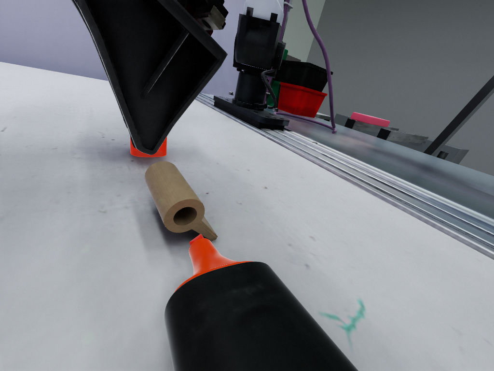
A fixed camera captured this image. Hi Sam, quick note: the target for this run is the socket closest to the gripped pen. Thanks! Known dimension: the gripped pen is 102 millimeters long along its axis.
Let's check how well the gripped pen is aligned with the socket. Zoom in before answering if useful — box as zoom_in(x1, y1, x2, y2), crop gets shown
zoom_in(140, 170, 270, 300)
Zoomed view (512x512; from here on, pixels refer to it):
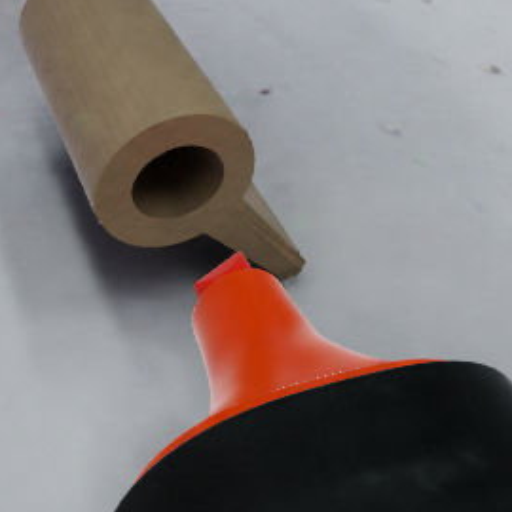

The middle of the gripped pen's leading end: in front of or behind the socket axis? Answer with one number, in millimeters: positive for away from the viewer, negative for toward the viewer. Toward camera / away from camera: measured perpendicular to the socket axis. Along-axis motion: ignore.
1.6

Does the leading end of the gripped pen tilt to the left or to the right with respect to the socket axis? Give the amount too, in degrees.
1 deg right

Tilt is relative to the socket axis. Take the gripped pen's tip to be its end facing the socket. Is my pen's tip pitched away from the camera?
Yes.

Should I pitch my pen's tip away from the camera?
No.
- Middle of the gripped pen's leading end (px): (219, 268)
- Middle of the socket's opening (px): (179, 182)
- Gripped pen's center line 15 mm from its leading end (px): (272, 369)
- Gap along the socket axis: 10.9 mm
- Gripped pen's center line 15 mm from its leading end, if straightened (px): (290, 395)
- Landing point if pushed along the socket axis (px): (179, 196)
